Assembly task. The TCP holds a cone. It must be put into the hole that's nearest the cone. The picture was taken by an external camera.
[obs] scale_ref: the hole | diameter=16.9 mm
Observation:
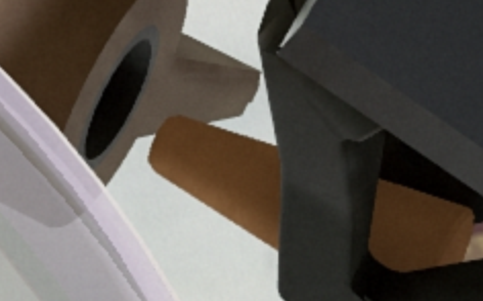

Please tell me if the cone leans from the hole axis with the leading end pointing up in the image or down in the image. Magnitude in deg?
down, 1°
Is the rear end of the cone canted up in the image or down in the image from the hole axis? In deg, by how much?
up, 1°
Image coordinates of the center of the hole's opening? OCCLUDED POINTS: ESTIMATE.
(118, 99)
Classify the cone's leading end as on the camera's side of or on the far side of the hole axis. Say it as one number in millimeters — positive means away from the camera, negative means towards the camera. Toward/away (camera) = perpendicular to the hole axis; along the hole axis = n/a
-7
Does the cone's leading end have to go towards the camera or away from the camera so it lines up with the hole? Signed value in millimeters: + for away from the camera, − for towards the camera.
7
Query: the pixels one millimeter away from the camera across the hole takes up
2.0
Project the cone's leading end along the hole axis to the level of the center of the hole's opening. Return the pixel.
(98, 108)
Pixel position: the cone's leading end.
(158, 139)
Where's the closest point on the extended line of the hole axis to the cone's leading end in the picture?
(178, 129)
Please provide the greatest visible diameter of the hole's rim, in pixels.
135 px
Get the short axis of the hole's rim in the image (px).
34 px
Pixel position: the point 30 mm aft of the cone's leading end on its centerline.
(373, 240)
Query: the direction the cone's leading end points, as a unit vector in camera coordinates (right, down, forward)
[-0.89, -0.42, 0.17]
